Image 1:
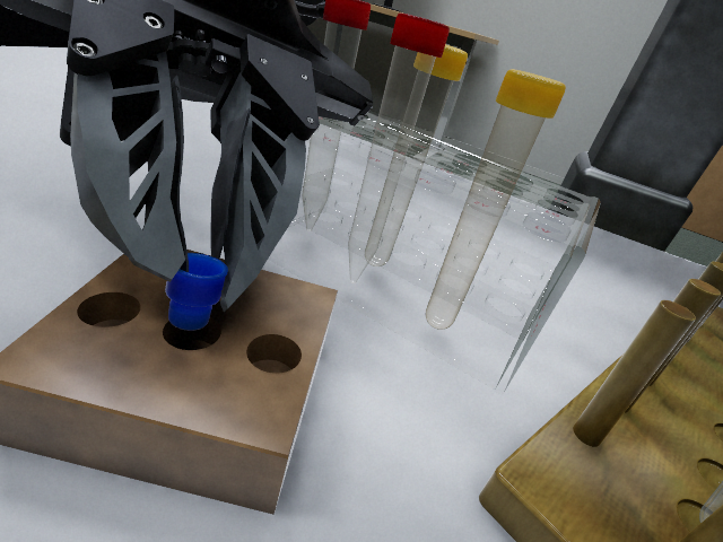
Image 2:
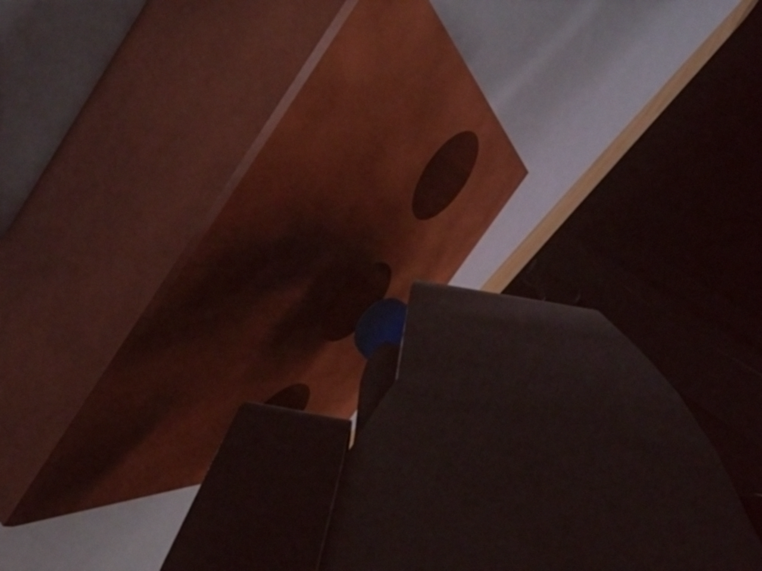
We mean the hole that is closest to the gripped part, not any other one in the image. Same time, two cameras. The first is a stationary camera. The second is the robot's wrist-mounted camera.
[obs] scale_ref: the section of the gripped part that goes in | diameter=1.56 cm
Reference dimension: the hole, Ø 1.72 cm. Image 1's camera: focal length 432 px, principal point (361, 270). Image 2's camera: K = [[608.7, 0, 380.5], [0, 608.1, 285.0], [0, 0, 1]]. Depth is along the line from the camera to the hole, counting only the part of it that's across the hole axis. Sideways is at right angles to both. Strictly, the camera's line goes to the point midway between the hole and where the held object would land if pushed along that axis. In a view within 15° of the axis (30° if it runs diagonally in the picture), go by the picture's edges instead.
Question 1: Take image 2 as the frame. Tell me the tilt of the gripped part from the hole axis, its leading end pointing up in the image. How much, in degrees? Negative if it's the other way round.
-1
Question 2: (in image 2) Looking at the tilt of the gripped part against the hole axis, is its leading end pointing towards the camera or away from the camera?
Away
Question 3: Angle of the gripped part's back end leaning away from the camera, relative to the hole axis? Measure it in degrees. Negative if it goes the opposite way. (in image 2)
-11
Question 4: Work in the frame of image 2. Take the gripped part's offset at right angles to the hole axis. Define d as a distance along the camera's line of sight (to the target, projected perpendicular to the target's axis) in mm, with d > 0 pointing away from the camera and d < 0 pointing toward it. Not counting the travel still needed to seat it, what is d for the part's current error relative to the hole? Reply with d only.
2
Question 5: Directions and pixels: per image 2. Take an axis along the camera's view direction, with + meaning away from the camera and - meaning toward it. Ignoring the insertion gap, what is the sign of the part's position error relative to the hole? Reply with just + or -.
+
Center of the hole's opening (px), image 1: (192, 330)
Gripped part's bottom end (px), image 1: (188, 321)
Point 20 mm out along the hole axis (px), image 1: (195, 279)
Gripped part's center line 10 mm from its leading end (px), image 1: (193, 293)
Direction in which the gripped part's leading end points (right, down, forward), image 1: [-0.30, 0.89, 0.34]
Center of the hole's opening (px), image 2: (357, 302)
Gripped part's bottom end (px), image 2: (376, 323)
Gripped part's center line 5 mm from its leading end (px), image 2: (395, 338)
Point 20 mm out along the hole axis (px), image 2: (443, 373)
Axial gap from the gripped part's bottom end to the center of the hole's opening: 5 mm
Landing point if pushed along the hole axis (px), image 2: (358, 307)
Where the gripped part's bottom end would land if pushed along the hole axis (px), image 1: (187, 332)
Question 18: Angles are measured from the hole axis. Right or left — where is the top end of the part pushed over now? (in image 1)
It is pushed over to the right.
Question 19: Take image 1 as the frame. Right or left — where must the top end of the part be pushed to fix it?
It must be pushed to the left.
